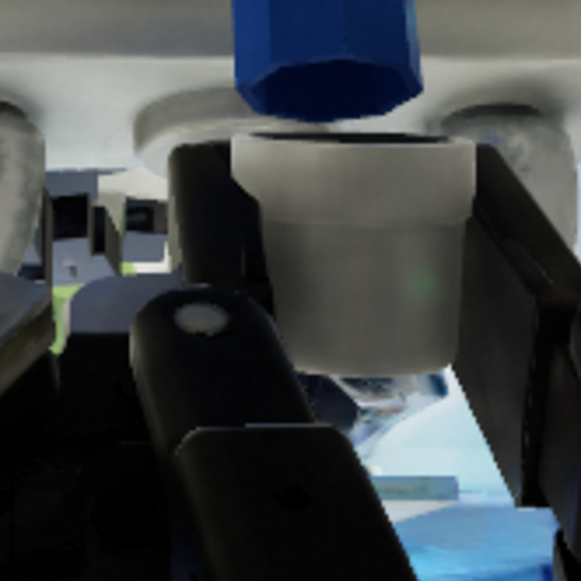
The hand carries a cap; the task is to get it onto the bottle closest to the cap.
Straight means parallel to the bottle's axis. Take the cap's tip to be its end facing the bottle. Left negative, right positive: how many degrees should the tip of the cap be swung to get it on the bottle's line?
-4.4°

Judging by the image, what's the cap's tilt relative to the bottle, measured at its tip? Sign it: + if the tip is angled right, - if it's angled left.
4.4°

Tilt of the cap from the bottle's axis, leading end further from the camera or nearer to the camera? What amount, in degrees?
23.5° nearer

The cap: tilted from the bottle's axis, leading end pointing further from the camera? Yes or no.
no

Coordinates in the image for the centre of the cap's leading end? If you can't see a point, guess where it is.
(351, 137)

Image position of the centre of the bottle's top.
(329, 91)

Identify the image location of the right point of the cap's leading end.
(474, 140)

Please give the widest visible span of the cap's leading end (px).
244

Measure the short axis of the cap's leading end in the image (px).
13

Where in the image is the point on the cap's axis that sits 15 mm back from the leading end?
(351, 280)

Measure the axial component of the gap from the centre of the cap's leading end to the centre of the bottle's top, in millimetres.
5.3

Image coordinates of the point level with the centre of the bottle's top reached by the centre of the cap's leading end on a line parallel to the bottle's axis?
(347, 90)

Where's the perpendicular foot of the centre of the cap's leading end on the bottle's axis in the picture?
(332, 137)
